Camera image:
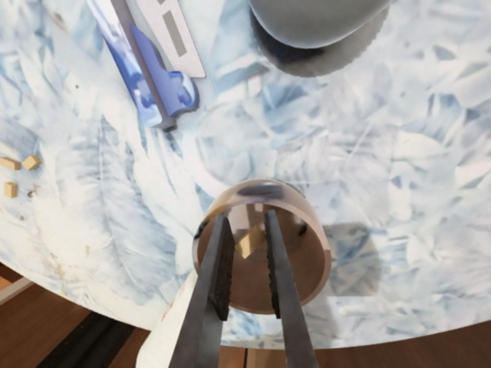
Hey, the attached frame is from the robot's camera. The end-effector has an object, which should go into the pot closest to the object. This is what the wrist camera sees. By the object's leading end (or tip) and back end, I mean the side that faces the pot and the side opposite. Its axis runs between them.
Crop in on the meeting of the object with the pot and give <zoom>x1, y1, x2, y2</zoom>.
<zoom>130, 78, 420, 368</zoom>
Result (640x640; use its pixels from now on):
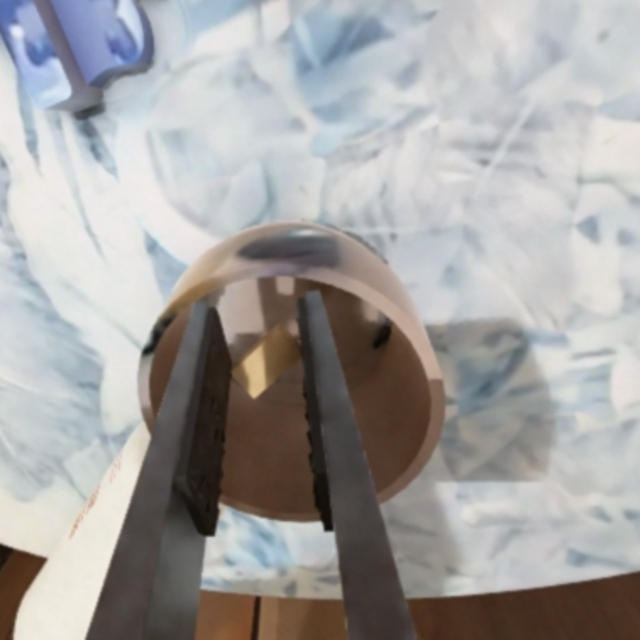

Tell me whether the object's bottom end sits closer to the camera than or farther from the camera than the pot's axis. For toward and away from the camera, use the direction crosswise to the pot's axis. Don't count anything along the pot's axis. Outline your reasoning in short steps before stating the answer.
Leading end at (267, 356), pot at (283, 406)
Gap along the axis ≈ 4.2 mm
Pushed straight in, it lands at (268, 348)
Its miss has a component of 55.7 px closer to the camera
Scale that way ≈ 2.69 px/mm
Offset = 55.7 / 2.69 = 20.7 mm
Answer: closer

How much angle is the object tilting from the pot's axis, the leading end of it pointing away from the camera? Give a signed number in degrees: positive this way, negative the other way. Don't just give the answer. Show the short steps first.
If it were straight, the object would be seen about 34° from end-on
It's seen about 23° from end-on
Its back end leans 34 - 23 = 11° closer to the camera, so its leading end points farther from the camera
Answer: 11

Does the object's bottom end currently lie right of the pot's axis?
no

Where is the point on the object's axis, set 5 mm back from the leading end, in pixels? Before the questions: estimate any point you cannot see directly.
(266, 363)

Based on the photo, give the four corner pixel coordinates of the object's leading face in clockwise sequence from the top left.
(232, 365), (279, 322), (303, 346), (255, 389)

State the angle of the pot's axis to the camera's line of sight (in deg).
41

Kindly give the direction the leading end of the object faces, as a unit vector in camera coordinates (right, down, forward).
[0.10, -0.08, 0.99]

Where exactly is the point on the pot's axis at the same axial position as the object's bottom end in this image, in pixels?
(282, 416)

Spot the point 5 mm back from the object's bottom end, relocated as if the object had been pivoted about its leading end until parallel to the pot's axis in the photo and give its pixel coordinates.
(265, 366)
